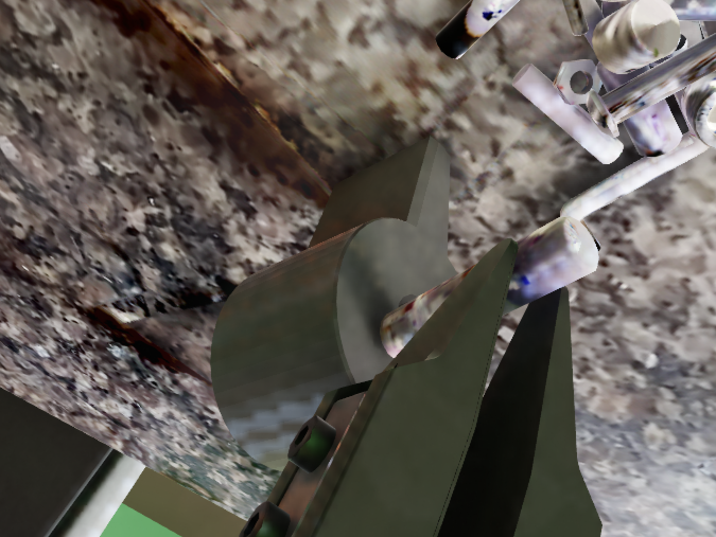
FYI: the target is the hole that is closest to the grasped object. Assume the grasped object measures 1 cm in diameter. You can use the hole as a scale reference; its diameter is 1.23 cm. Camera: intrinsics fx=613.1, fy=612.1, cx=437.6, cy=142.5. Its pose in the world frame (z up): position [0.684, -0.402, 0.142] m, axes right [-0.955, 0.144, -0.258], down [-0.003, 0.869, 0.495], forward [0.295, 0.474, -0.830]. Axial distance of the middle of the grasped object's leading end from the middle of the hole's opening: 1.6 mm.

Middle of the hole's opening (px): [416, 322]
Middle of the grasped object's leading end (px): [396, 338]
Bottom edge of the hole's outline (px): [424, 352]
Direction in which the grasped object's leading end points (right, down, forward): [-0.69, 0.51, 0.52]
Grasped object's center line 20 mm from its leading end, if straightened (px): [480, 311]
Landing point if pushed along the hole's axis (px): [390, 340]
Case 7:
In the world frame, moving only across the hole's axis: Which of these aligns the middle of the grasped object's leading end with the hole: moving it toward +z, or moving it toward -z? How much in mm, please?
-z, 8.7 mm
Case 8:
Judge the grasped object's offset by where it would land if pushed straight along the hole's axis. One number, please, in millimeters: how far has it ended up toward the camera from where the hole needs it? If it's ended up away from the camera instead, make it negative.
+9.6 mm
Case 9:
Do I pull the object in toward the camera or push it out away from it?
Push it out away from the camera, 9.6 mm.
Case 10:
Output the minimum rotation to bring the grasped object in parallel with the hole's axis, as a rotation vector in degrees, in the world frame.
[0, 0, -9]
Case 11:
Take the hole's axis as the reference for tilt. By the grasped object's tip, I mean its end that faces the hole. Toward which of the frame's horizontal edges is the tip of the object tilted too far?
Toward the bottom edge
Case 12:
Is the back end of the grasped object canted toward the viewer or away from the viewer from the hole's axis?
Toward
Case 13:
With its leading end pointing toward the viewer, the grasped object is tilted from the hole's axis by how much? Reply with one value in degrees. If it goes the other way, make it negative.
-6
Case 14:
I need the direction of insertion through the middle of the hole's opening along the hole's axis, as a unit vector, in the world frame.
[0.89, 0.45, 0.00]
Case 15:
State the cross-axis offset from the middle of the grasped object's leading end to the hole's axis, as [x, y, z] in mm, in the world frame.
[-2.0, 3.9, -8.7]
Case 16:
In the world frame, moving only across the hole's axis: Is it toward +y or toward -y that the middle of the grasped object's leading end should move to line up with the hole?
+y
